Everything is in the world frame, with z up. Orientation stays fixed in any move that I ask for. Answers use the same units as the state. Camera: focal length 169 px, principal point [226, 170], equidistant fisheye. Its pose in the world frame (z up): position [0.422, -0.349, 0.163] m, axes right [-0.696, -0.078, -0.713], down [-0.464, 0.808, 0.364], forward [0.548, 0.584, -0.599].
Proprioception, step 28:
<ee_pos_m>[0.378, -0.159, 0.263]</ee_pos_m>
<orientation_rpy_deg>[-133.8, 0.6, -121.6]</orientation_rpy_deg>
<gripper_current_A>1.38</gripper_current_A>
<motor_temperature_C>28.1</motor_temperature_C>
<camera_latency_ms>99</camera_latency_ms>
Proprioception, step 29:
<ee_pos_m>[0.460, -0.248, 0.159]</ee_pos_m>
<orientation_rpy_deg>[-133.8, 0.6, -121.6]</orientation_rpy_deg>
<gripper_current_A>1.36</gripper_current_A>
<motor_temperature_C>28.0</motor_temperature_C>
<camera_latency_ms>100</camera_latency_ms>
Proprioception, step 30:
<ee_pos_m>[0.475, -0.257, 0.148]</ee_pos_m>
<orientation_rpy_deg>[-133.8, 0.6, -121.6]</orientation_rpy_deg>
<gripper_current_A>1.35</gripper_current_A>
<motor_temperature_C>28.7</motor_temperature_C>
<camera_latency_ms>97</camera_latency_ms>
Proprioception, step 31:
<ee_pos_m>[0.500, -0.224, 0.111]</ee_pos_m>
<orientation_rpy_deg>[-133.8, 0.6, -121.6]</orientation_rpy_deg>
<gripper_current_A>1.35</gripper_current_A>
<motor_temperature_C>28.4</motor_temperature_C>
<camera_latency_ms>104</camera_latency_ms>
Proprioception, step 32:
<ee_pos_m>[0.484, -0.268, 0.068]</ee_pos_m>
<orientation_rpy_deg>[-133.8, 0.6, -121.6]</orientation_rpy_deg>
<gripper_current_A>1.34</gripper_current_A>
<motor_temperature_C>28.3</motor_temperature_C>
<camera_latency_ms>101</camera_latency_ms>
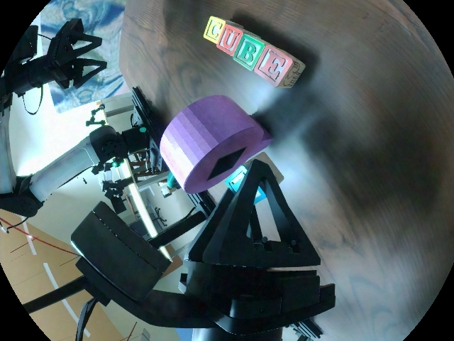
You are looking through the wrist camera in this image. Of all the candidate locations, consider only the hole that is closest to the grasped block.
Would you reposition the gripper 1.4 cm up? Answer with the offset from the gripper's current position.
[0.000, 0.000, 0.014]
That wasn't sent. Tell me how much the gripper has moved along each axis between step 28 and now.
[0.106, -0.109, -0.195]
